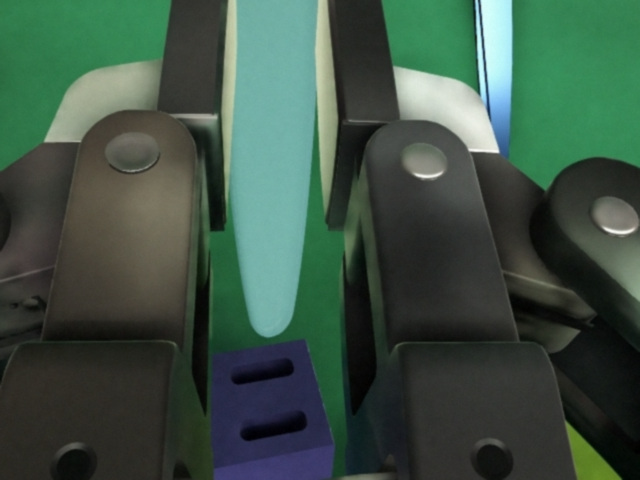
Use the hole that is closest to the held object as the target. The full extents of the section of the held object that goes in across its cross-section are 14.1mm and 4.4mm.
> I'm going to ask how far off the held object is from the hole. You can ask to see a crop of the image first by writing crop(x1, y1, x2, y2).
crop(80, 140, 420, 480)
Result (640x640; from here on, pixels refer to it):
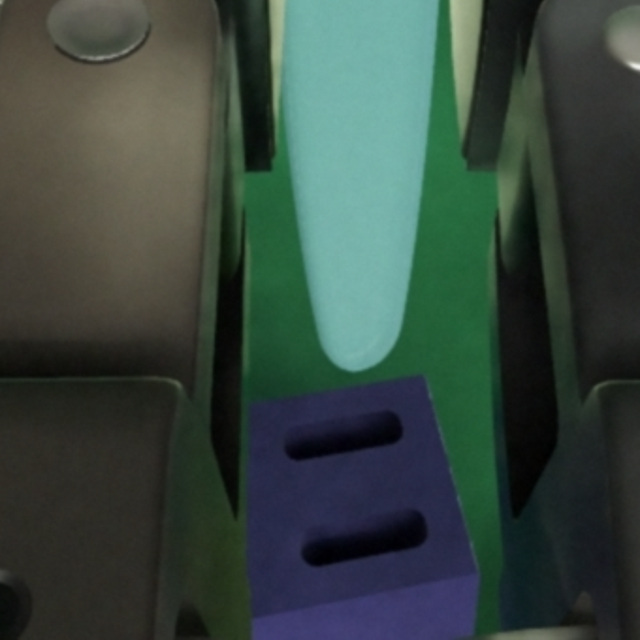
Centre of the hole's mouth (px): (343, 435)
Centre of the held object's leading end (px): (360, 365)
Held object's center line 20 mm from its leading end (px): (359, 223)
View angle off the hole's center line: 34.2°
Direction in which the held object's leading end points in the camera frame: [-0.04, 0.84, 0.55]
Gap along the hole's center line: 13.5 mm
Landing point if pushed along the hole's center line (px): (361, 433)

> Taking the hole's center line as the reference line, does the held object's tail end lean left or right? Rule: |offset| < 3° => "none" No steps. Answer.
none

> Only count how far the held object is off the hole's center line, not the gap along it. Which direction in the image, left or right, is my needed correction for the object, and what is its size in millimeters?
Left, 2.3 mm

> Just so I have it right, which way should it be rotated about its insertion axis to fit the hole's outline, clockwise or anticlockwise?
Clockwise

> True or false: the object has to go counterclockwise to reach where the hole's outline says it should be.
False.

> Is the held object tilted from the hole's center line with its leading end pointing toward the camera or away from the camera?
Toward

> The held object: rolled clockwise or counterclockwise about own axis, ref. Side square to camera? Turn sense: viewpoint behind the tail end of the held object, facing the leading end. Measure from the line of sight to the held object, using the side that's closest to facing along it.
Counterclockwise

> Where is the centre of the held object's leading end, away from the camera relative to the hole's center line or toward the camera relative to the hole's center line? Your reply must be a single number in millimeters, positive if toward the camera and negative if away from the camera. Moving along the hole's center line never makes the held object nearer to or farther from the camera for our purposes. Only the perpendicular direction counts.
-0.2
